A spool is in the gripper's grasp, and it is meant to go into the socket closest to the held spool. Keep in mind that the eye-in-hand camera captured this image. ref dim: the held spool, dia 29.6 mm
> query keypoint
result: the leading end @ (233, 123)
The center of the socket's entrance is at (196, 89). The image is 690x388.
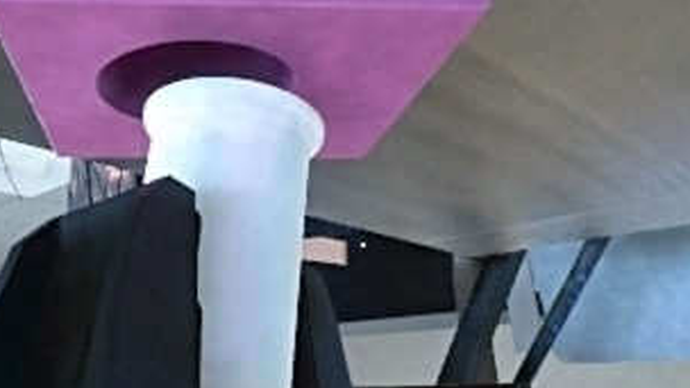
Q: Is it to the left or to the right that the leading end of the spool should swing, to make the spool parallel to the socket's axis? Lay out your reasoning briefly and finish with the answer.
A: Leading end at (233, 123)
30 mm back along its center line: (209, 304)
If it were straight, that would be at (239, 309)
The difference has a component of 30.1 px to the left
At about 6.76 px/mm, that's 30.1 / 6.76 = 4.5 mm
Its back end leans asin(4.5 / 30) = 9° that way, so its leading end points to the right
So: Left
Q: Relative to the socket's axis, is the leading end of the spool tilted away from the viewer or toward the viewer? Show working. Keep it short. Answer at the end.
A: If it were straight, the spool would be seen about 68° from end-on
It's seen about 63° from end-on
Its back end leans 68 - 63 = 5° toward the viewer, so its leading end points away from the viewer
So: Away
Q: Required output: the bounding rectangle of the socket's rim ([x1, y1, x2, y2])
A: [96, 40, 295, 126]
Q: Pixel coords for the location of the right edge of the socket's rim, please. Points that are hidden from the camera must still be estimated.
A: (295, 87)
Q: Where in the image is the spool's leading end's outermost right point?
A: (323, 133)
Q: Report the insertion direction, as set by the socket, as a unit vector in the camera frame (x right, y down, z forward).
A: [-0.02, -0.94, 0.34]
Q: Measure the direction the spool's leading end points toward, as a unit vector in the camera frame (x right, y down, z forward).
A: [0.12, -0.90, 0.41]
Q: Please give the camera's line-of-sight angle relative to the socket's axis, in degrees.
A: 65
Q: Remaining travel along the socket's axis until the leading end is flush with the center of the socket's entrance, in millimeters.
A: 5.9 mm
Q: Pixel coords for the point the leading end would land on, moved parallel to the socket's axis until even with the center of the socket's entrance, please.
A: (232, 90)
